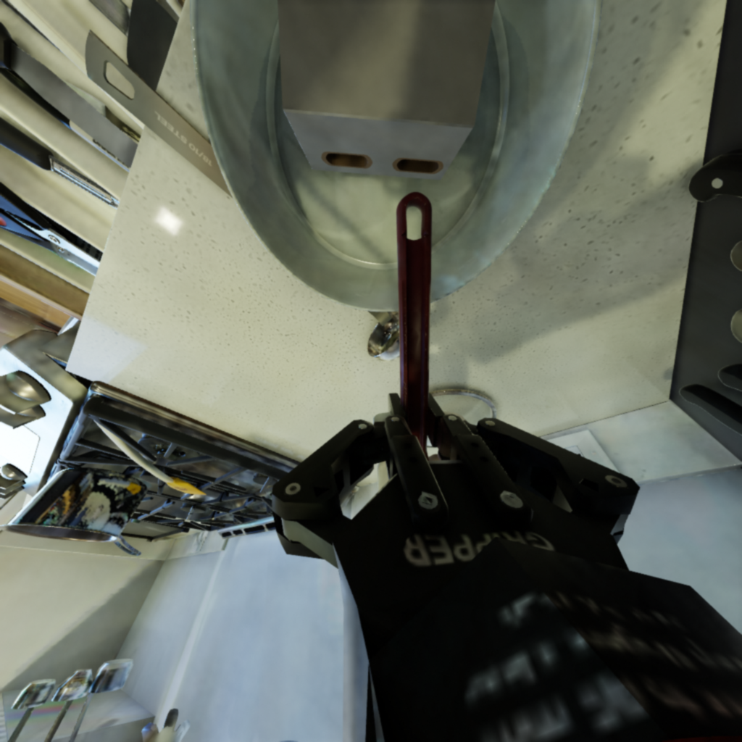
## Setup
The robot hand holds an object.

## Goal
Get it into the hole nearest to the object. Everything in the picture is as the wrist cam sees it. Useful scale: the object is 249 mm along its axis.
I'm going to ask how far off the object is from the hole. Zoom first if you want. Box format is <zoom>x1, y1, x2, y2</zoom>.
<zoom>270, 80, 500, 310</zoom>
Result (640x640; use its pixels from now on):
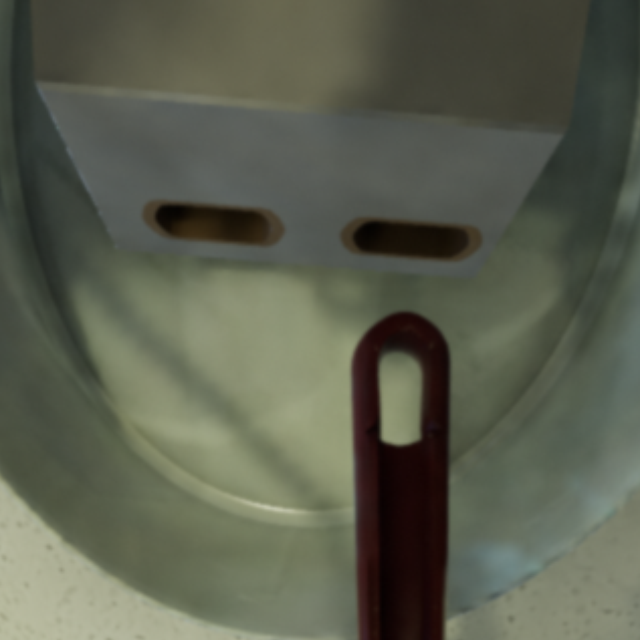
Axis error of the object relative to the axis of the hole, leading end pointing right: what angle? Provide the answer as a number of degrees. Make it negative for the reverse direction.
-7
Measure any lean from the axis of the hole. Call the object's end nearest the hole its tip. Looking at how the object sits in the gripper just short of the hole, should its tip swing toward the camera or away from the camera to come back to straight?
Its tip should swing 9° toward the camera.
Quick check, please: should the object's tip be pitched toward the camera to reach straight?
Yes
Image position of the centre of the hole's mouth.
x=410, y=240
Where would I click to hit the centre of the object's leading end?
x=400, y=316
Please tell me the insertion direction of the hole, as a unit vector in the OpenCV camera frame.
[0.07, -0.94, -0.33]
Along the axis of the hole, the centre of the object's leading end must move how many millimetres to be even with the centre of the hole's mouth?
12 mm
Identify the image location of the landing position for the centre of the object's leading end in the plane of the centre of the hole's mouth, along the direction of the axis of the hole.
x=408, y=240
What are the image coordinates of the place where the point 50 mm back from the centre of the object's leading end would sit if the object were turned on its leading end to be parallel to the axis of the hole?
x=371, y=577
